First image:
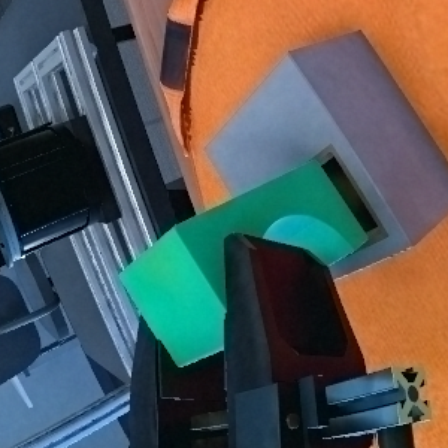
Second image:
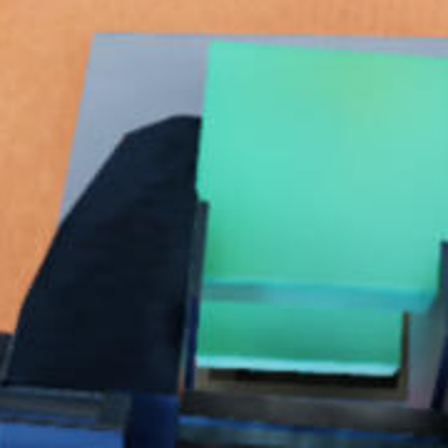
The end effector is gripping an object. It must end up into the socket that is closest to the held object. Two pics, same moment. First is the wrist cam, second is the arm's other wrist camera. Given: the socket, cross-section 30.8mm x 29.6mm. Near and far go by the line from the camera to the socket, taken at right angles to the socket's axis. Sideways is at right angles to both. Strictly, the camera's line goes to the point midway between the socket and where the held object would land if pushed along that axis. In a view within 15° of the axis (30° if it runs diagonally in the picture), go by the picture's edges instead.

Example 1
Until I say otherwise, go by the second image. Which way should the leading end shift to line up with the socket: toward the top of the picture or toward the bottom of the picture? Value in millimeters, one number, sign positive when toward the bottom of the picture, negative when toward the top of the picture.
+0.2
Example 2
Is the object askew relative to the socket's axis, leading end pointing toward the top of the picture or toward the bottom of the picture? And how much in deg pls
up, 1°
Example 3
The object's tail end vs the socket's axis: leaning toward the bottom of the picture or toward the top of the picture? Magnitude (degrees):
down, 1°
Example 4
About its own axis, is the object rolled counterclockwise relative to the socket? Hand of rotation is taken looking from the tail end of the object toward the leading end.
yes
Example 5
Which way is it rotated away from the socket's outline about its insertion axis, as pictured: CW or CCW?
CCW
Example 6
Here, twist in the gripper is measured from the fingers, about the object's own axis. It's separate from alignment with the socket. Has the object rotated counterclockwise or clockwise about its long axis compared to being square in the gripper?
counterclockwise
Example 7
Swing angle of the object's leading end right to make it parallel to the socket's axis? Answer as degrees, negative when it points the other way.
+13
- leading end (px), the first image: (309,220)
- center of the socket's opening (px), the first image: (328,209)
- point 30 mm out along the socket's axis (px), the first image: (262,251)
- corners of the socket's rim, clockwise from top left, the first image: (280,189), (330,150), (382,233), (324,261)
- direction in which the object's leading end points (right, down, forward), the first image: [0.65, -0.23, 0.72]
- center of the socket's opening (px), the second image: (310,292)
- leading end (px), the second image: (300,277)
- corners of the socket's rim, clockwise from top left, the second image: (229,202), (407,208), (397,389), (207,379)
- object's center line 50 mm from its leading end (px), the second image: (324,187)
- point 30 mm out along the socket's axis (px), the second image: (277,243)
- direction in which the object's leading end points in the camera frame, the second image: [-0.11, 0.43, 0.89]
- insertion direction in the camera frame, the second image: [0.11, 0.45, 0.88]
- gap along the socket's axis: 8.8 mm
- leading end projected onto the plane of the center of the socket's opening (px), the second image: (309,290)
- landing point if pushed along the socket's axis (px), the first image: (327,209)
